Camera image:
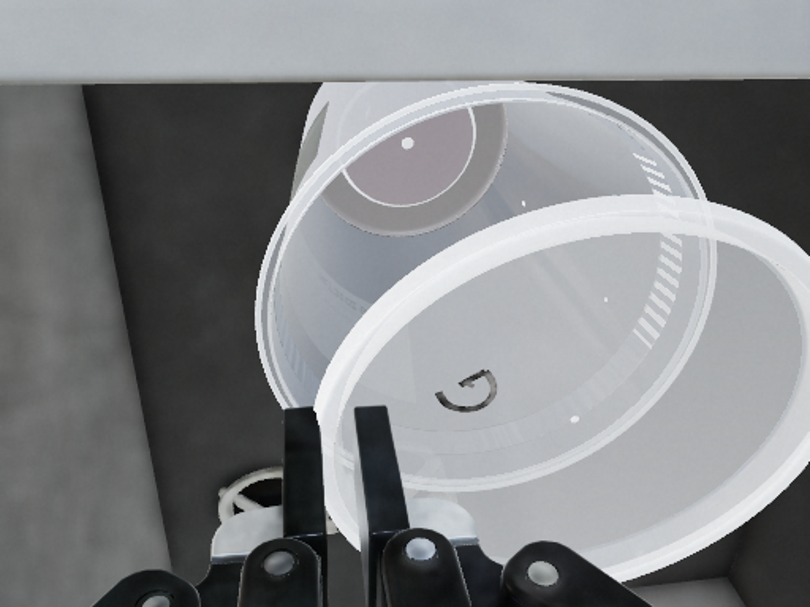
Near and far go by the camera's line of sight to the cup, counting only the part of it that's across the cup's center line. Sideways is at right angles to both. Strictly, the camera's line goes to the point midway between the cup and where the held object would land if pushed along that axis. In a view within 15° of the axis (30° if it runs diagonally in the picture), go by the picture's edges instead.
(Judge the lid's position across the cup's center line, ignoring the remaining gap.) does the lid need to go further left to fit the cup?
yes
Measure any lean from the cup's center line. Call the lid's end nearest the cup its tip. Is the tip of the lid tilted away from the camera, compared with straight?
No
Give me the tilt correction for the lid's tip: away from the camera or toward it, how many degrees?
Away from the camera, 5°
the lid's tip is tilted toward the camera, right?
yes
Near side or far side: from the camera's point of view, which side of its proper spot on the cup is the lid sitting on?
Far side
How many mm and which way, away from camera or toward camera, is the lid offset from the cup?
14.7 mm away from the camera.
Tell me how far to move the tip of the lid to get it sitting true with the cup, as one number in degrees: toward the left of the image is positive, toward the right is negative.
4°
